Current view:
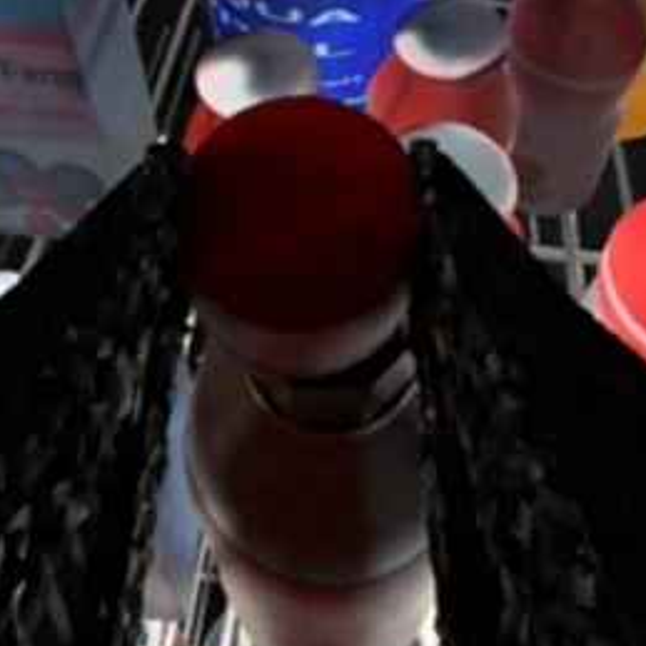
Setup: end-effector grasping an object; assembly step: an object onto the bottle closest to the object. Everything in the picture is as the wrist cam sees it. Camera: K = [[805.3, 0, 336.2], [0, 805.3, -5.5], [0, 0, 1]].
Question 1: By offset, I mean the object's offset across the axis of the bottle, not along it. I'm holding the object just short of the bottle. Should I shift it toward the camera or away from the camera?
I should shift it toward the camera.
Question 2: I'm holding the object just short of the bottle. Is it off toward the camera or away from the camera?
It's off away from the camera.
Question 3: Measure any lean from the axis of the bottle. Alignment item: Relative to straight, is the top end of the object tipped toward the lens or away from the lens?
The top end is tipped 10° toward the lens.
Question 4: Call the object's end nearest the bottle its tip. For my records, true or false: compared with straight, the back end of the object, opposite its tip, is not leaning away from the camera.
True
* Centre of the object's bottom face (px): [301, 249]
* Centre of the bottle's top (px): [331, 298]
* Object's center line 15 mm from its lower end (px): [299, 203]
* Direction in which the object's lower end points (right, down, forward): [-0.02, 0.60, 0.80]
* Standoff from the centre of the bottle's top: 8.2 mm
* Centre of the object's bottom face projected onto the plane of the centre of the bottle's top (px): [302, 280]
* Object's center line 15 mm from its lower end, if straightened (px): [298, 182]
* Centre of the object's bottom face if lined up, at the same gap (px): [331, 268]
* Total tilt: 10°
